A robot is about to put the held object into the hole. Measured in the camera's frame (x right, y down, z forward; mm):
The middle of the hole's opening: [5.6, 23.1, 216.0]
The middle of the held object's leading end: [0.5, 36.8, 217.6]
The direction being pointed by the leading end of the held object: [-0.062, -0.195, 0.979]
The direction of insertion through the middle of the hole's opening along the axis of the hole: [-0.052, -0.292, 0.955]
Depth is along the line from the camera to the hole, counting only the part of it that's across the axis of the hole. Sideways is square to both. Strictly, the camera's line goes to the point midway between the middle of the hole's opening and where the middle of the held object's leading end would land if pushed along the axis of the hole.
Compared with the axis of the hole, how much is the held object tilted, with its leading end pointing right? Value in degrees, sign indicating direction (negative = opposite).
-1
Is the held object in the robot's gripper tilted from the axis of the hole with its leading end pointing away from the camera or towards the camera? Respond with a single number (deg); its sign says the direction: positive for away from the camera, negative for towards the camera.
6
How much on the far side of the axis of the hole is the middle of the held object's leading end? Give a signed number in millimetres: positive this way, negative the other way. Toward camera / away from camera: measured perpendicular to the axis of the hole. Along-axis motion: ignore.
12.6
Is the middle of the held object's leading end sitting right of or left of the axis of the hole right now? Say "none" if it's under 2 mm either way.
left
